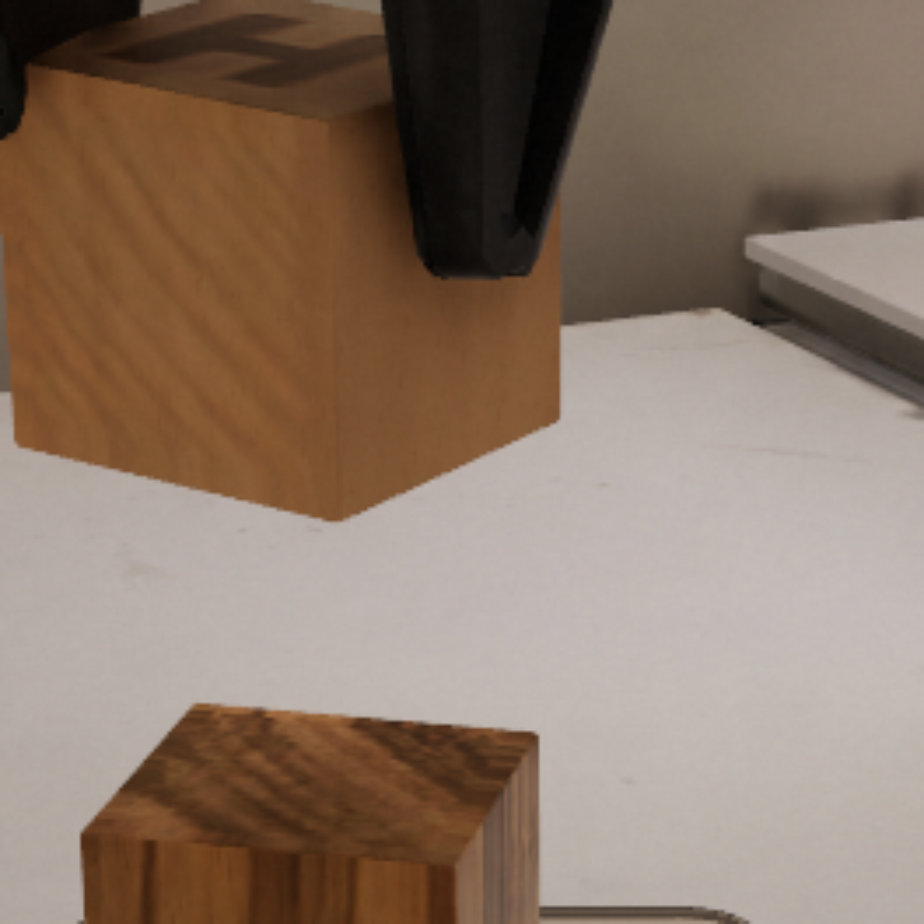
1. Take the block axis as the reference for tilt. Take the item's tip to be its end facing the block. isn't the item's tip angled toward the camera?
no
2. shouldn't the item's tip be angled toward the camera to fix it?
yes
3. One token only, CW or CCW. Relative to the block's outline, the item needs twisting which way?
CCW
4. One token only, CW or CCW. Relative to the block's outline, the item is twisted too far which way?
CW
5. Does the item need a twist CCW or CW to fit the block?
It needs a 21° twist CCW.
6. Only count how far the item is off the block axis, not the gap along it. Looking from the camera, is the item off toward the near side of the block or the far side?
Far side
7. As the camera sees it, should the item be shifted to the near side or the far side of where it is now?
the near side
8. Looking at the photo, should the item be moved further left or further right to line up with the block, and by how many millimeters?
Further right, 1.1 mm
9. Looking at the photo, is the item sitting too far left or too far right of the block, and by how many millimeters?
Too far left, 1.1 mm
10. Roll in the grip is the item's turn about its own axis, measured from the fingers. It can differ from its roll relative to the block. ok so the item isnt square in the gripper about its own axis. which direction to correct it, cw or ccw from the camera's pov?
ccw
